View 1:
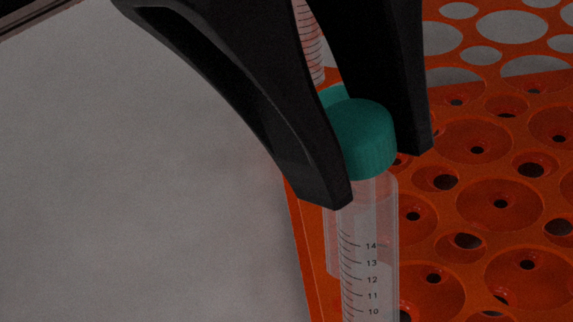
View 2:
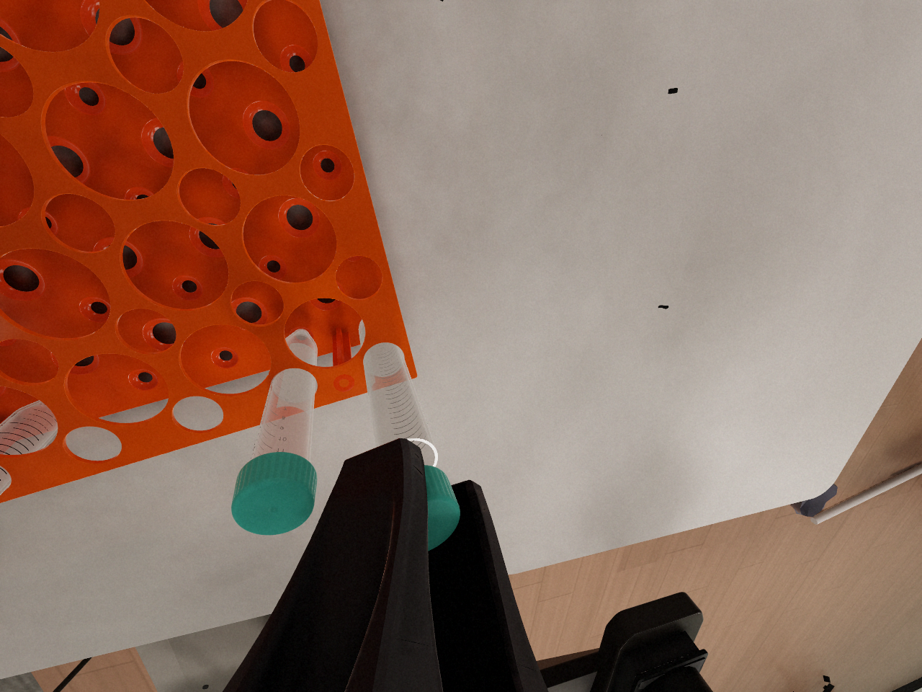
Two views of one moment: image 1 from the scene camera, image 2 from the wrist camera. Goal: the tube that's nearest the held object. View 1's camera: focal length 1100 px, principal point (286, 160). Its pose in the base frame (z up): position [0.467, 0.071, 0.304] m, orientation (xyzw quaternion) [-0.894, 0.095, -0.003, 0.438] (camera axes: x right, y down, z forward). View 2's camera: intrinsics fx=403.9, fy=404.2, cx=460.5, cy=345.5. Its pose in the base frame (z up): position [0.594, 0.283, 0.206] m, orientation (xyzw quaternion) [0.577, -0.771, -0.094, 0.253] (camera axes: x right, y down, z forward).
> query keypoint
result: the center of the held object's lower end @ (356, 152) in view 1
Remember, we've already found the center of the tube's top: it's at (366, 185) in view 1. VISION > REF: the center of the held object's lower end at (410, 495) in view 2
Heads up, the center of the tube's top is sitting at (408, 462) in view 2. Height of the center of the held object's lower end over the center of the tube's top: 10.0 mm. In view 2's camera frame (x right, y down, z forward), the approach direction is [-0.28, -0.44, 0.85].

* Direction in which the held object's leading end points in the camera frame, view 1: [0.12, 0.72, 0.68]
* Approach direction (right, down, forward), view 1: [0.08, 0.78, 0.62]
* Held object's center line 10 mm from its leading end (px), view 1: (353, 124)
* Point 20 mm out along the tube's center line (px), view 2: (423, 519)
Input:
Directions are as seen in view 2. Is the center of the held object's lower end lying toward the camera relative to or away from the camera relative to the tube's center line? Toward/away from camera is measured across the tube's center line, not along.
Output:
Away
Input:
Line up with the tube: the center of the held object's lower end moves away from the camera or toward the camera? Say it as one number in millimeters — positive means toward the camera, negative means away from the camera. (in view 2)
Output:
2
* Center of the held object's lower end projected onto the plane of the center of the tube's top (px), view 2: (404, 469)
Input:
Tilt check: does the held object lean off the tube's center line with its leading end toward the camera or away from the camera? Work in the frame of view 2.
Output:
Toward
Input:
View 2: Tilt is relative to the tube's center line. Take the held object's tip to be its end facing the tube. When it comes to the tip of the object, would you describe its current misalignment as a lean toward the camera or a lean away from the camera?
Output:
Toward
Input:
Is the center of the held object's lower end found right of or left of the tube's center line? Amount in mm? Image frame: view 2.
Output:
2 mm left
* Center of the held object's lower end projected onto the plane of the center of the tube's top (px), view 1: (357, 182)
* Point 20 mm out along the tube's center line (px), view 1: (363, 124)
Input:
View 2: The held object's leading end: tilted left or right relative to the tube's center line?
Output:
Left
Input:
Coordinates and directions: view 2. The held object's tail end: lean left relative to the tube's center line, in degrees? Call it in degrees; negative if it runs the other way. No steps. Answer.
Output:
-5.1
